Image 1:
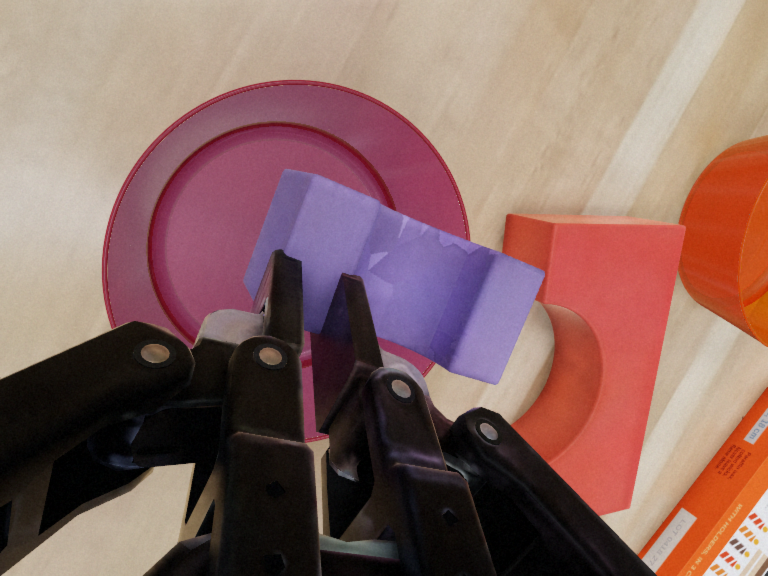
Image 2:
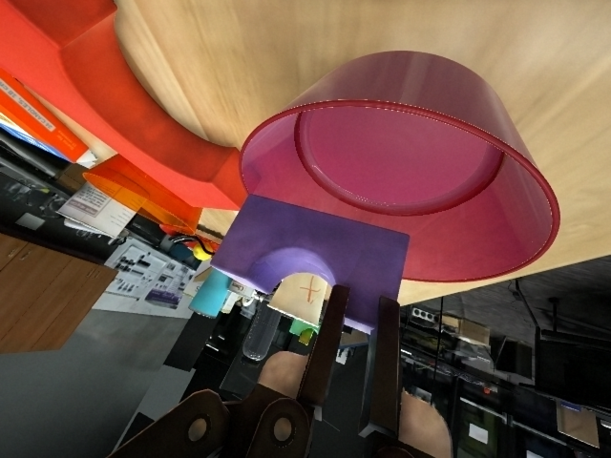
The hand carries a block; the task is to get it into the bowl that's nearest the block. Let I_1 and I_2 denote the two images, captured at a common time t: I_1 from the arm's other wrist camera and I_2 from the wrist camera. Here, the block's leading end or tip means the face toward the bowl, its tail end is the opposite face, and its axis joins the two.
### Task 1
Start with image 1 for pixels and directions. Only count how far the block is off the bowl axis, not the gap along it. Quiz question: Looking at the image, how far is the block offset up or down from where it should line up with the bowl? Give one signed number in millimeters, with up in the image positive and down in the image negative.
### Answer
+2.7 mm

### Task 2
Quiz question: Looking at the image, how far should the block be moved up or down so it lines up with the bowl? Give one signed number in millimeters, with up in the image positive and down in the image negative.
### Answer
-2.7 mm

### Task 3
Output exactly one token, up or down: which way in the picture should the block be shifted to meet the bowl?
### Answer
down

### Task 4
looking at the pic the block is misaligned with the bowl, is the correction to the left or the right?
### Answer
to the left
